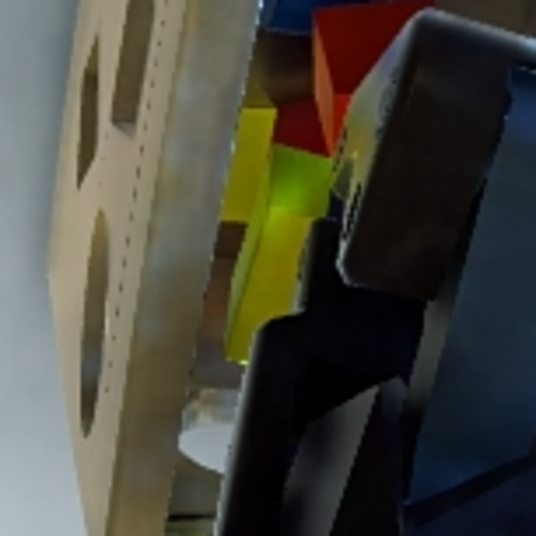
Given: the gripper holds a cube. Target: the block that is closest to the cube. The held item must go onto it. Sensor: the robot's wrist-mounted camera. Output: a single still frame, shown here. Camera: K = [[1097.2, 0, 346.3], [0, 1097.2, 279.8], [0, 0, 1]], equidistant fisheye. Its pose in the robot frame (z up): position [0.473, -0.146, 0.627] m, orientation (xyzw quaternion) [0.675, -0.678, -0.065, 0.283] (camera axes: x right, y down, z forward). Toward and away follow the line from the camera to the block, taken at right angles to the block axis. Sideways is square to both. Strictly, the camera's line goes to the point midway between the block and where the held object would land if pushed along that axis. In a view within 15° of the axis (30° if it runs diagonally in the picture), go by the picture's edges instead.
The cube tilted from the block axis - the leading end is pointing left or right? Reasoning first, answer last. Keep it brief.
Leading end at (326, 232)
10 mm back along its center line: (328, 255)
If it were straight, that would be at (342, 256)
The difference has a component of 12.0 px left
At about 5.48 px/mm, that's 12.0 / 5.48 = 2.2 mm
Its back end leans asin(2.2 / 10) = 13° that way, so its leading end points right
So: right
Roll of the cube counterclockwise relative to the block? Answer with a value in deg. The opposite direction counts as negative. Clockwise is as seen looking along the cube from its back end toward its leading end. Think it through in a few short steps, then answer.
Across its leading end, its midline runs from (251, 212) to (400, 252)
Matched to the block, that would run from (249, 219) to (402, 246)
So it's rolled about 5° clockwise
So: -5
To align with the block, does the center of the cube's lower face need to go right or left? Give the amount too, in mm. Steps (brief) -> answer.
Leading end at (326, 232), block at (204, 163)
Gap along the axis ≈ 46.8 mm
Pushed straight on, it lands at (269, 143)
Its miss has a component of 65.6 px right
Scale that way ≈ 4.42 px/mm
Offset = 65.6 / 4.42 = 14.8 mm
So: 14.8 mm left
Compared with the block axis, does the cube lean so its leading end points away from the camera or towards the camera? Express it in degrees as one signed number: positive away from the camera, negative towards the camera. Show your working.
Leading end at (326, 232)
10 mm back along its center line: (328, 255)
If it were straight, that would be at (342, 256)
The difference has a component of 6.6 px towards the camera
At about 4.63 px/mm, that's 6.6 / 4.63 = 1.4 mm
Its back end leans asin(1.4 / 10) = 8° that way, so its leading end points away from the camera
So: 8
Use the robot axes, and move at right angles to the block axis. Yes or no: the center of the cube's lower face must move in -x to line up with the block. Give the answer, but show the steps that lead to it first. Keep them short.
Move right ≈ -14.8 mm, along [0.48, -0.88, 0.00]
Move away from the camera ≈ -3.6 mm, along [-0.88, -0.48, 0.00]
x: -14.8 × 0.48 + -3.6 × -0.88 = -3.9 mm
So: yes
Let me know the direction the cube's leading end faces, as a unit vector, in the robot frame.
[-0.02, -0.26, -0.97]
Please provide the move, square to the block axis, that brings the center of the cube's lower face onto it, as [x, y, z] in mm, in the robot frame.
[-4.0, 14.8, 0.0]
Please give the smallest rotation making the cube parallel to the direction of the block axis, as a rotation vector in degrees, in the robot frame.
[15, -1, 0]
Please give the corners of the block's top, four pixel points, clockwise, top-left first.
(150, 97), (278, 108), (256, 224), (132, 217)
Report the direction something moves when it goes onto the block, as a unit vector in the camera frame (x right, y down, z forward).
[-0.30, -0.47, 0.83]
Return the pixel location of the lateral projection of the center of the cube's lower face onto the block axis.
(250, 257)
